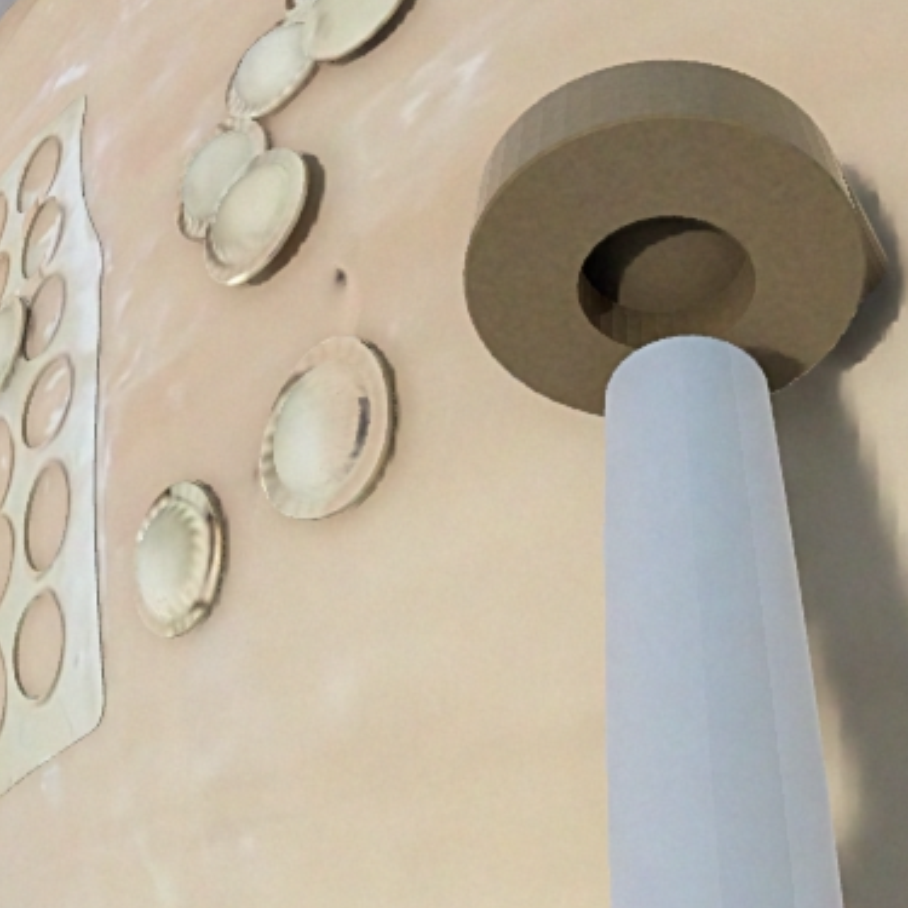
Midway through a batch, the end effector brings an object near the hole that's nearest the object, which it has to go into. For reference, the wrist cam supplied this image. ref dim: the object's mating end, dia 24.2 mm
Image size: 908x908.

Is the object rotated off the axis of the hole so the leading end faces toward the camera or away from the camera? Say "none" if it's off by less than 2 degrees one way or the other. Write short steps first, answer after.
If it were straight, the object would be seen about 43° from end-on
It's seen about 40° from end-on
Its tail end leans 43 - 40 = 3° toward the camera, so its leading end points away from the camera
So: away
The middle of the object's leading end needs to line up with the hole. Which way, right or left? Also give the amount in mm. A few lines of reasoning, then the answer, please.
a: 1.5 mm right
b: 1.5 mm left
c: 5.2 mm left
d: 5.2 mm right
Leading end at (686,397), hole at (666,287)
Gap along the axis ≈ 23.6 mm
Pushed straight in, it lands at (677,305)
Its miss has a component of 9.1 px right
Scale that way ≈ 6.15 px/mm
Offset = 9.1 / 6.15 = 1.5 mm
So: b
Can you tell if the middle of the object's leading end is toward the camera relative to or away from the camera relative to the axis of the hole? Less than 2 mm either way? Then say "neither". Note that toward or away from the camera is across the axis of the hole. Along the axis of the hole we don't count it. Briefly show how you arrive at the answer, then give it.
Leading end at (686,397), hole at (666,287)
Gap along the axis ≈ 23.6 mm
Pushed straight in, it lands at (677,305)
Its miss has a component of 19.2 px away from the camera
Scale that way ≈ 4.61 px/mm
Offset = 19.2 / 4.61 = 4.2 mm
So: away
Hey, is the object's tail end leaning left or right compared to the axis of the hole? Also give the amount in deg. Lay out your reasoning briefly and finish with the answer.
Leading end at (686,397)
50 mm back along its center line: (708,666)
If it were straight, that would be at (715,680)
The difference has a component of 5.8 px left
At about 8.34 px/mm, that's 5.8 / 8.34 = 0.7 mm
Its tail end leans asin(0.7 / 50) = 1° that way, so its leading end points right
So: 1 degree left
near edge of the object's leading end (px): (681,334)
